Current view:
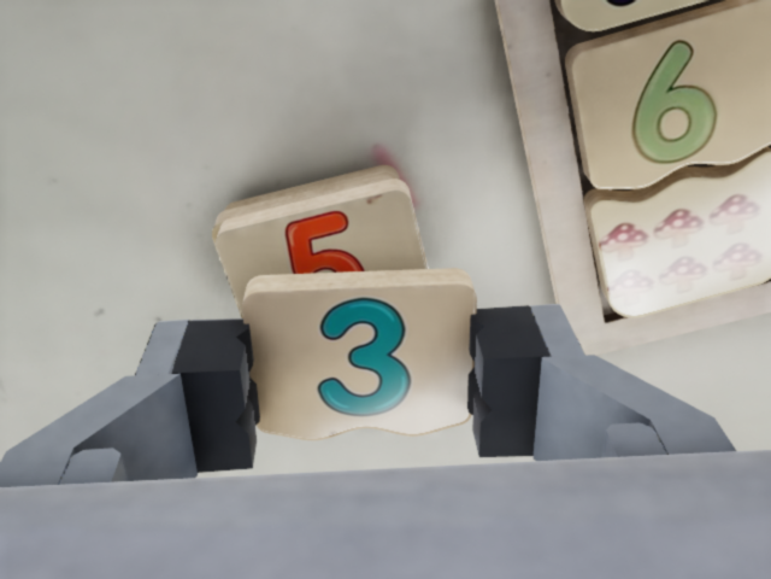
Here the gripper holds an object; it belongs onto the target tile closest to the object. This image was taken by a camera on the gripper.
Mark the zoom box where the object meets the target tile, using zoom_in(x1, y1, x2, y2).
zoom_in(110, 10, 570, 470)
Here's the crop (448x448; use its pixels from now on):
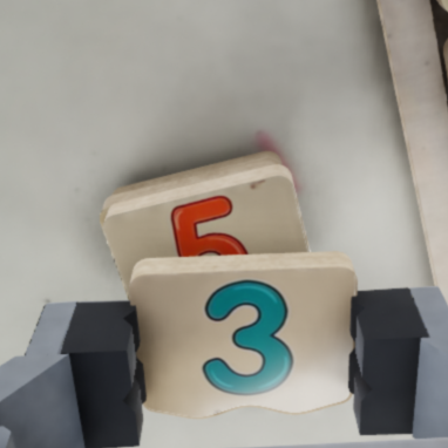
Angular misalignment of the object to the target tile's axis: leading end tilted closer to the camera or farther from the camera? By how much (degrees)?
1.2 deg farther
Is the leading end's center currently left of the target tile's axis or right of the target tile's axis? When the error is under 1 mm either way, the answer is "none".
Right
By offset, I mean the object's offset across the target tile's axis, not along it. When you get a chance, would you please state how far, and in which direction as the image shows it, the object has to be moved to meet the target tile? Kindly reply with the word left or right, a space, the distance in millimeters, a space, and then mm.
left 6 mm
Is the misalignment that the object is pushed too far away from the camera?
Yes
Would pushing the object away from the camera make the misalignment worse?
Yes
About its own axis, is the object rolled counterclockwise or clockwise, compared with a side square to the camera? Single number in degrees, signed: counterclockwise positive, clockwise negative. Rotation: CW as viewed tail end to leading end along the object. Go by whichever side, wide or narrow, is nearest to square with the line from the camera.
-0.4
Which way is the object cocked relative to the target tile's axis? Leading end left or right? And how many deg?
0.7 deg left
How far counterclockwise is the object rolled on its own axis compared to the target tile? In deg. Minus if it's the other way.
-12.8
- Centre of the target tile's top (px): (214, 263)
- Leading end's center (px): (245, 328)
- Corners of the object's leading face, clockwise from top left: (131, 258), (353, 250), (347, 392), (146, 400)
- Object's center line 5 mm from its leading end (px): (245, 345)
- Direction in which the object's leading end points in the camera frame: [-0.05, -0.47, 0.88]
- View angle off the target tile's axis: 28.4 deg
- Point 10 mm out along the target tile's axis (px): (213, 290)
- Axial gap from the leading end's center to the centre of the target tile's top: 18 mm
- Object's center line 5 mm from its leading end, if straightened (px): (245, 345)
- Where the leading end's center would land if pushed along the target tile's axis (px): (244, 275)
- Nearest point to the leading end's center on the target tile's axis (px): (211, 315)
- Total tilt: 1.4 deg
